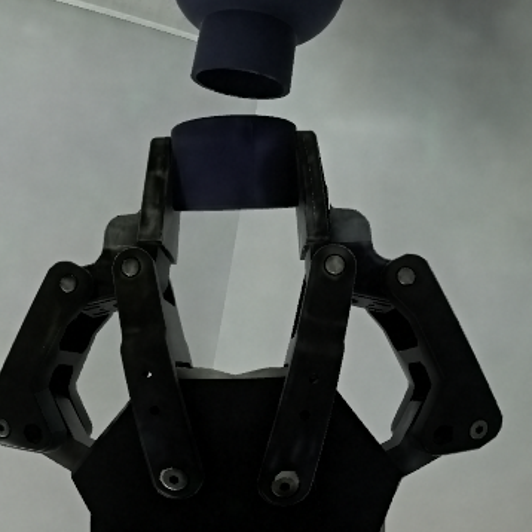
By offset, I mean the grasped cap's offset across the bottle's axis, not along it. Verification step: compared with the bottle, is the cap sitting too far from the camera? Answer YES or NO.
NO

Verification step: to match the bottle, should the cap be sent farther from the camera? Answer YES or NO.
YES

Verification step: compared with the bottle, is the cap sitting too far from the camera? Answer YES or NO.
NO

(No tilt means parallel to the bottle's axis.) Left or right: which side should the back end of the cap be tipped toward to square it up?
Left

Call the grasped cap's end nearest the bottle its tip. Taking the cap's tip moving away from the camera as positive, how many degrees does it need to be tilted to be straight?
-2.2°

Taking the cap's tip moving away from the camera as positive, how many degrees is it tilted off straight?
2.2°
